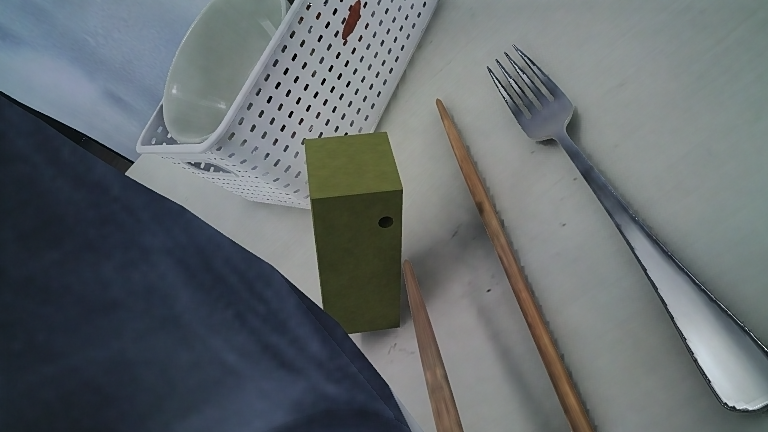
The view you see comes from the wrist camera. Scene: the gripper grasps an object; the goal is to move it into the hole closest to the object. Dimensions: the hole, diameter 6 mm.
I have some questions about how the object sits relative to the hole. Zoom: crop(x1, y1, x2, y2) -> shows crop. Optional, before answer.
crop(330, 190, 490, 350)
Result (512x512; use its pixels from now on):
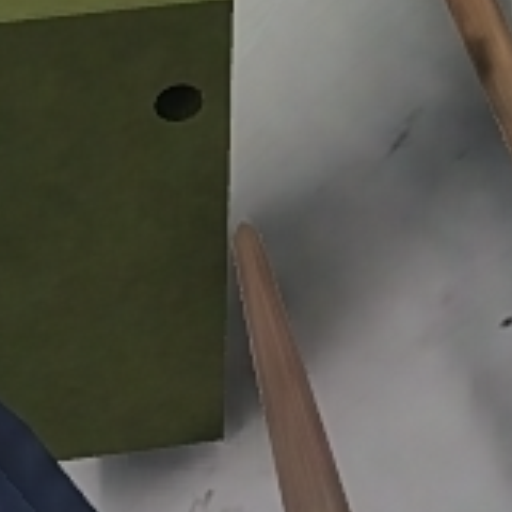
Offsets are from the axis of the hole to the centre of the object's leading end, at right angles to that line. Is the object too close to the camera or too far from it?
Too far
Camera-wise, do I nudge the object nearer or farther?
nearer
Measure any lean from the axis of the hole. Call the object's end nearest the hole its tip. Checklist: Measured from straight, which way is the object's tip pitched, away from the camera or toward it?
The tip is pitched 12° away from the camera.
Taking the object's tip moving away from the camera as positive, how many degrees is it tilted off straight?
12°
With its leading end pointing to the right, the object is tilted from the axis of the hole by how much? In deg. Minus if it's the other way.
0
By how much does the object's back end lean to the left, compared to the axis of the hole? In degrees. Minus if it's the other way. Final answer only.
0
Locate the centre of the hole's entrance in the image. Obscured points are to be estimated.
(178, 103)
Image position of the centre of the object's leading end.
(242, 226)
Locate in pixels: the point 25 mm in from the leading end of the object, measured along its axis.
(275, 351)
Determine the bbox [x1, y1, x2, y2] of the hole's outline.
[154, 84, 203, 121]
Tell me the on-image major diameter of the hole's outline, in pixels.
50
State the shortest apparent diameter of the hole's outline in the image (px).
36
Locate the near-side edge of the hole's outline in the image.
(174, 85)
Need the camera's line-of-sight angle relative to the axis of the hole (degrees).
44
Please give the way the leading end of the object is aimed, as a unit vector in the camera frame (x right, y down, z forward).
[-0.11, -0.50, 0.86]
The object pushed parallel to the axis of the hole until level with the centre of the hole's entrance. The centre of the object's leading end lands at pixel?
(230, 179)
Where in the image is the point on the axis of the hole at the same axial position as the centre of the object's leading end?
(190, 150)
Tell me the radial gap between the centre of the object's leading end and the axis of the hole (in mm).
15.7
